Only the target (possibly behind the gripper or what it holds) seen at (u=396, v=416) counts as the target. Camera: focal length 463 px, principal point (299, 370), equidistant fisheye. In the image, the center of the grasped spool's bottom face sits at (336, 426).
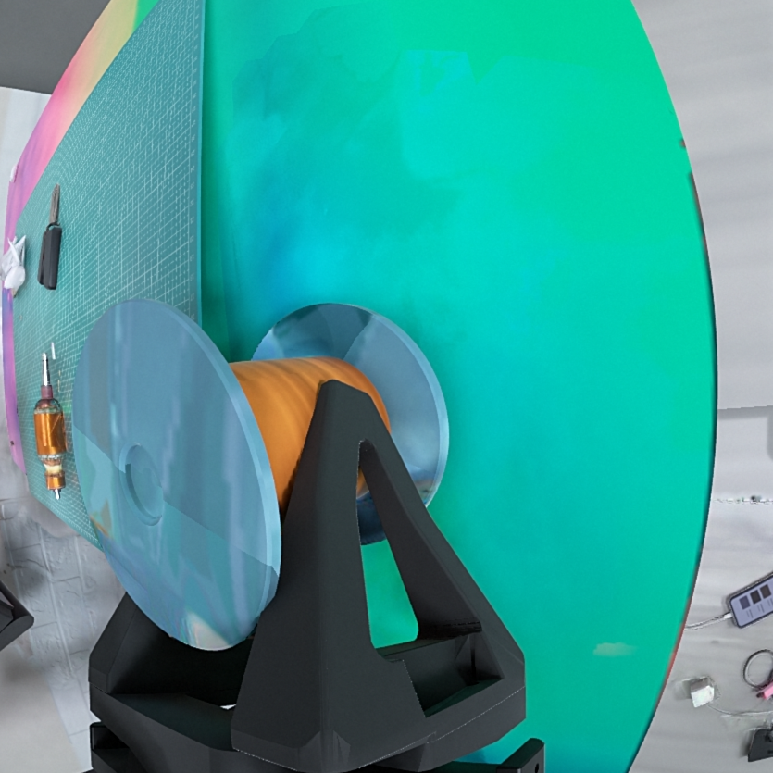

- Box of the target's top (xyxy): [217, 73, 662, 720]
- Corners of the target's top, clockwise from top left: (217, 223), (662, 73), (655, 720), (238, 580)
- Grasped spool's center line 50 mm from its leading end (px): (204, 464)
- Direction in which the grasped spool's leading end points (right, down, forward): [0.65, -0.09, 0.75]
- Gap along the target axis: 21.6 mm
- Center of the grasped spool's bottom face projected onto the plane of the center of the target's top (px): (378, 418)
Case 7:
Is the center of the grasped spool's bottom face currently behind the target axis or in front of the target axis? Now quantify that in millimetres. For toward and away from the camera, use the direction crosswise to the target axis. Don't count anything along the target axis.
Behind, 7.5 mm
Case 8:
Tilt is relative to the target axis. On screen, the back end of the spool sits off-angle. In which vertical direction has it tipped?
Down
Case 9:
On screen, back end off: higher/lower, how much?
Lower, 4°
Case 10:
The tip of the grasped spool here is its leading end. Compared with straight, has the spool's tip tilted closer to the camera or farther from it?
Farther from the camera.
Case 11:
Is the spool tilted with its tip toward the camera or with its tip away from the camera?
It's tilted 4° with its tip away from the camera.
